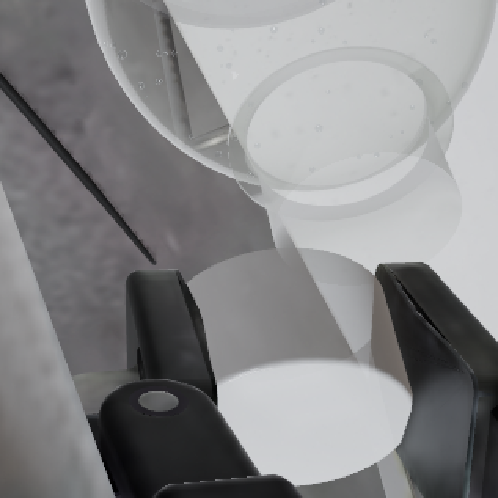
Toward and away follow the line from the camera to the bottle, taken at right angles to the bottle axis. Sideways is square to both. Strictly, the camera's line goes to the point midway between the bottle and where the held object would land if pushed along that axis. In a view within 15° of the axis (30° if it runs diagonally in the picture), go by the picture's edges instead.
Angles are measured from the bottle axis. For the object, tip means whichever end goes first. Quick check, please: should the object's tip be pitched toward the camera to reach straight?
No

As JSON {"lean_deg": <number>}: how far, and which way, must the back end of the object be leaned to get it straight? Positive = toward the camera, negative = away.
{"lean_deg": 4}

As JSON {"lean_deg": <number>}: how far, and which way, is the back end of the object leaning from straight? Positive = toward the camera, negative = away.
{"lean_deg": -4}

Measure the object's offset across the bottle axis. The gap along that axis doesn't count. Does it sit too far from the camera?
Yes.

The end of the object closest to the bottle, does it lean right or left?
It leans right.

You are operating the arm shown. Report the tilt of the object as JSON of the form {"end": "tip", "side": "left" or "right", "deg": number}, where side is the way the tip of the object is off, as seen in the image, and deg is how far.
{"end": "tip", "side": "right", "deg": 2}

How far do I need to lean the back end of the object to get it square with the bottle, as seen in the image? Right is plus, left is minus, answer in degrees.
2°

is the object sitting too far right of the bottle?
no

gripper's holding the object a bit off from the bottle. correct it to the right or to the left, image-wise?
to the right

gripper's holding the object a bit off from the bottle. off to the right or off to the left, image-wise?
to the left
